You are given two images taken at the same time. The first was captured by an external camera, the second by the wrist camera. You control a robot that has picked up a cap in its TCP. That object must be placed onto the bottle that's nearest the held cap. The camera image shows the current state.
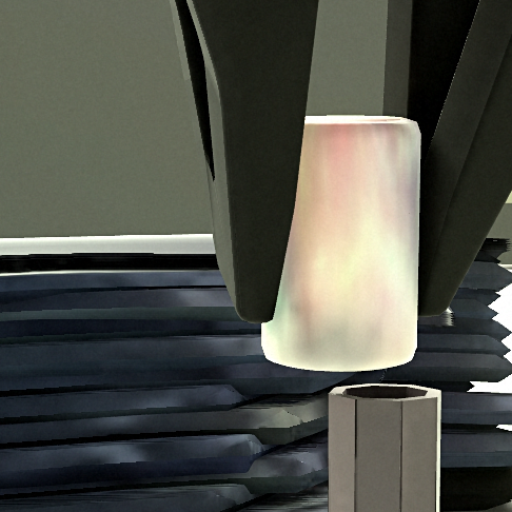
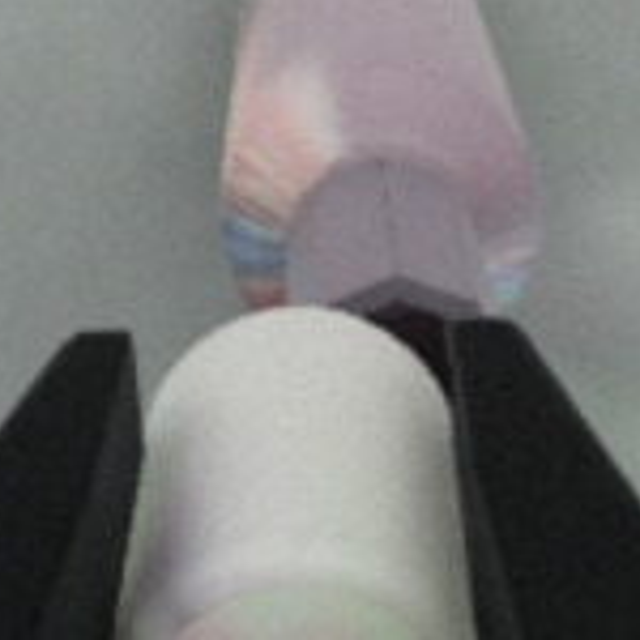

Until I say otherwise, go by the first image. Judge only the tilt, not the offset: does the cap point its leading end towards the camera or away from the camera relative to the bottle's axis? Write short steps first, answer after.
If it were straight, the cap would be seen about 82° from end-on
It's seen about 79° from end-on
Its back end leans 82 - 79 = 3° towards the camera, so its leading end points away from the camera
Answer: away
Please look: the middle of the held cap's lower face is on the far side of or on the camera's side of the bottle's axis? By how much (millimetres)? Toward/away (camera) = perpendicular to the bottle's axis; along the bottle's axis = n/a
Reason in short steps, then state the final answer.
The first image: leading end at [338, 358], bottle at [385, 392]
The second image: leading end at [300, 441], bottle at [400, 384]
Let g be the gap along the axis, d the offset away from the first image's camera, and s the offset to the right in the first image
s ≈ -5.1 mm
In the first image it looks 3.6 mm out along the axis: 0.99 g + 0.15 d = 3.6
In the second image it looks 2.4 mm out along the axis: 0.39 g - 0.87 d + 0.31 s = 2.4
Solving: g = 4.1 mm, d = -2.8 mm
Answer: camera's side, 2.8 mm
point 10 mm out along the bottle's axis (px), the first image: [386, 302]
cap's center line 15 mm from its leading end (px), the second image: [298, 590]
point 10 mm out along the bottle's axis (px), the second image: [409, 460]
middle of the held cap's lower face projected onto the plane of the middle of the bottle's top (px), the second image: [300, 410]
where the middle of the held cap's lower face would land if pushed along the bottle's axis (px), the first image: [338, 395]
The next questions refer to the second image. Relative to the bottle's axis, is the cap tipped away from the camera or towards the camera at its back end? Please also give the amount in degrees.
away, 3°
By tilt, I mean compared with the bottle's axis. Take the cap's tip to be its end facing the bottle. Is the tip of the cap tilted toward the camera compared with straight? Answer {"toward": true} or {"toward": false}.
{"toward": true}
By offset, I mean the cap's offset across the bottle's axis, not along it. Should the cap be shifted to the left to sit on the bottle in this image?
No
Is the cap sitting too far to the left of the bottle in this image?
Yes
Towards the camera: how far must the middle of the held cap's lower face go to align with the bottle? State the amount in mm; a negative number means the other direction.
1.2
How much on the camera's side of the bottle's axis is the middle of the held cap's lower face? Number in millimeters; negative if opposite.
-1.2
